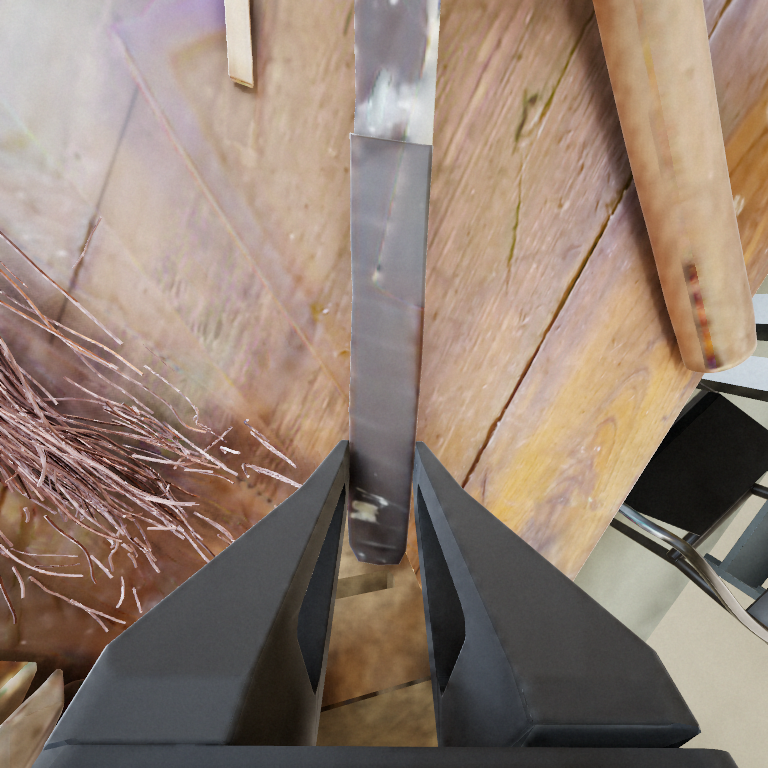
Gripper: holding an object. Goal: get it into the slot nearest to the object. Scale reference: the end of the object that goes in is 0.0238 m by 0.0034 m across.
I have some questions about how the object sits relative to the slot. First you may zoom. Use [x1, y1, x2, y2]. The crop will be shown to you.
[200, 340, 510, 650]
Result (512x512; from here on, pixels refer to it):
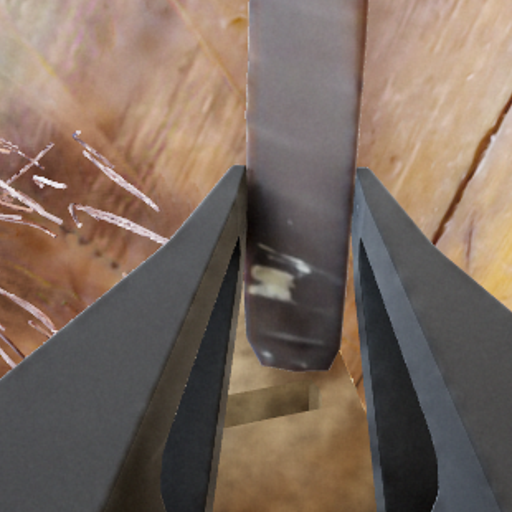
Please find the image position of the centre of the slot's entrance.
[260, 404]
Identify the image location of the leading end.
[289, 367]
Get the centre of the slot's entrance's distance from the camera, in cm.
13.7 cm
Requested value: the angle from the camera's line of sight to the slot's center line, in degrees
42°
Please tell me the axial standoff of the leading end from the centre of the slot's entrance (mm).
3.0 mm
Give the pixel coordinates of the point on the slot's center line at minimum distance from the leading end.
[261, 393]
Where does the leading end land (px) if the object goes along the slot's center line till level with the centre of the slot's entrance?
[289, 377]
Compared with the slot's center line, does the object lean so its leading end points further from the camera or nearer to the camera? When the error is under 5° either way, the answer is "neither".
neither
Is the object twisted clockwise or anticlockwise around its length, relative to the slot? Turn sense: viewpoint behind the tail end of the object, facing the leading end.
Clockwise
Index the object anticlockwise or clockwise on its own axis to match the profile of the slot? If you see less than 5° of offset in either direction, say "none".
Anticlockwise
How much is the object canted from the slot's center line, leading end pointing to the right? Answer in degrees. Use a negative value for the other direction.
0
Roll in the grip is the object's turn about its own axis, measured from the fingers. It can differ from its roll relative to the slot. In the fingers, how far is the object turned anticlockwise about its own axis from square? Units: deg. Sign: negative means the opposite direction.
-10
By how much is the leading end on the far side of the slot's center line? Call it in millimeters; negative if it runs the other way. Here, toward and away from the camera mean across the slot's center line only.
+7.2
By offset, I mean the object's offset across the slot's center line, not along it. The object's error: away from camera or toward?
Away from the camera.
